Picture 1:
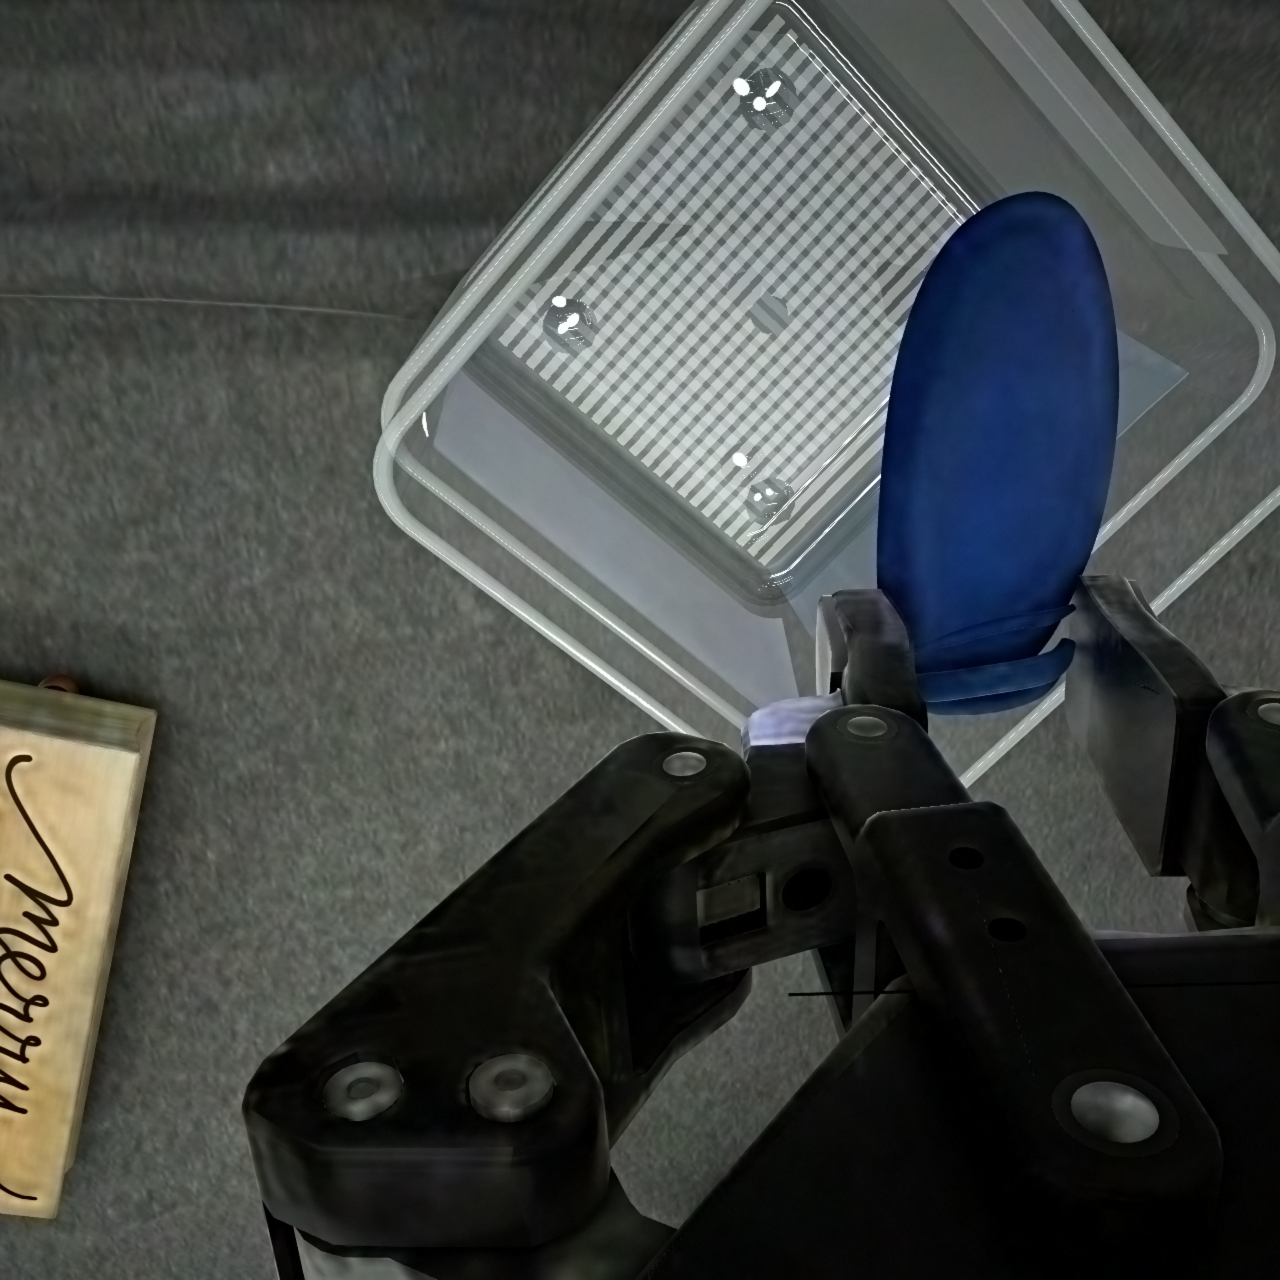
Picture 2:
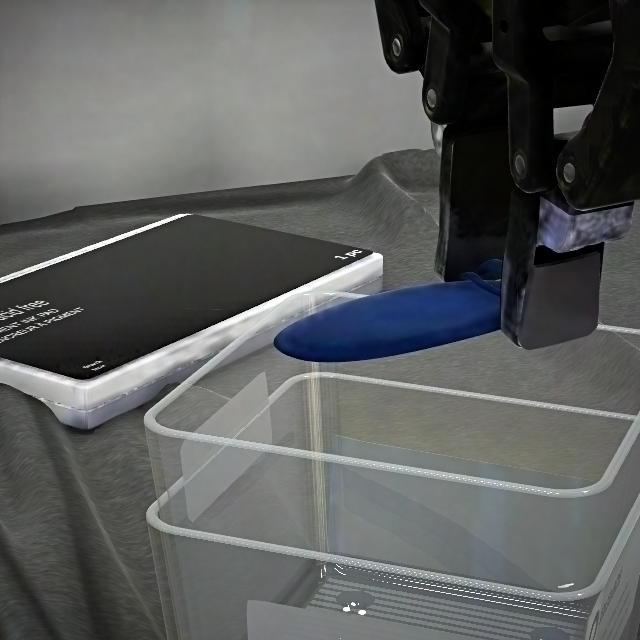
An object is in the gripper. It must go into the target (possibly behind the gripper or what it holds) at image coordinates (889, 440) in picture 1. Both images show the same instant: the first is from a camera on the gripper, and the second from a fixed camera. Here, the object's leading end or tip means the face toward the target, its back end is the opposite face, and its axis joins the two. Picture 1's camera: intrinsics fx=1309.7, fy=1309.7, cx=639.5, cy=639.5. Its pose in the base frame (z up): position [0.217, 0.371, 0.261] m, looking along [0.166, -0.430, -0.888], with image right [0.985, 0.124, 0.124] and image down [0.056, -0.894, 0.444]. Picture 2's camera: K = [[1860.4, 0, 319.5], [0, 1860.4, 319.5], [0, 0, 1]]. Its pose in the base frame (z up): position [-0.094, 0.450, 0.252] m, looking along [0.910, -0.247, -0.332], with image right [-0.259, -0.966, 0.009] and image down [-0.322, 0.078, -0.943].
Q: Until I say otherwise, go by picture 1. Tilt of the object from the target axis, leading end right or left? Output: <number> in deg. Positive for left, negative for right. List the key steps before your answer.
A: Leading end at [995, 468]
10 mm back along its center line: [1016, 487]
If it were straight, that would be at [1026, 496]
The difference has a component of 10.7 px left
At about 8.13 px/mm, that's 10.7 / 8.13 = 1.3 mm
Its back end leans asin(1.3 / 10) = 7° that way, so its leading end points right
=> -7
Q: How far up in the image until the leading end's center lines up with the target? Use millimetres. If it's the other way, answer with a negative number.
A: 0.9
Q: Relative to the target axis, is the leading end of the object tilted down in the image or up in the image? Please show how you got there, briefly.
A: Leading end at [995, 468]
10 mm back along its center line: [1016, 487]
If it were straight, that would be at [1026, 496]
The difference has a component of 9.6 px up in the image
At about 8.07 px/mm, that's 9.6 / 8.07 = 1.2 mm
Its back end leans asin(1.2 / 10) = 7° that way, so its leading end points down in the image
=> down
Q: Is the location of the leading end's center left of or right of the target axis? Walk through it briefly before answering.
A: Leading end at [995, 468], target at [889, 440]
Gap along the axis ≈ 10.1 mm
Pushed straight in, it lands at [967, 443]
Its miss has a component of 79.3 px right
Scale that way ≈ 7.37 px/mm
Offset = 79.3 / 7.37 = 10.8 mm
=> right
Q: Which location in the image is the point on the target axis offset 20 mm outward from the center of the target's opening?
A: [939, 493]
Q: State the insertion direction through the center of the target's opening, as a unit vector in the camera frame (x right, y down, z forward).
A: [-0.12, -0.44, 0.89]
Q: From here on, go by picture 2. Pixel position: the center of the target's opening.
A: [427, 377]
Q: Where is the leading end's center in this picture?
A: [412, 319]
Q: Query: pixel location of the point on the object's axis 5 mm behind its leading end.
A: [412, 300]
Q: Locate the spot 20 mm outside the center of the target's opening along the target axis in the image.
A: [430, 292]
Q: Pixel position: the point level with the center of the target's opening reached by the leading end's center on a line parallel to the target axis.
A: [411, 361]
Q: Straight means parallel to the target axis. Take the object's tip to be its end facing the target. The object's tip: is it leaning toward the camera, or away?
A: away
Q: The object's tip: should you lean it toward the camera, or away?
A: toward
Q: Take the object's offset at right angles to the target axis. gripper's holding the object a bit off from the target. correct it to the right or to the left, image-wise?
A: to the right
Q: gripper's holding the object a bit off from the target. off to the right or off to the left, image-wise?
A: to the left
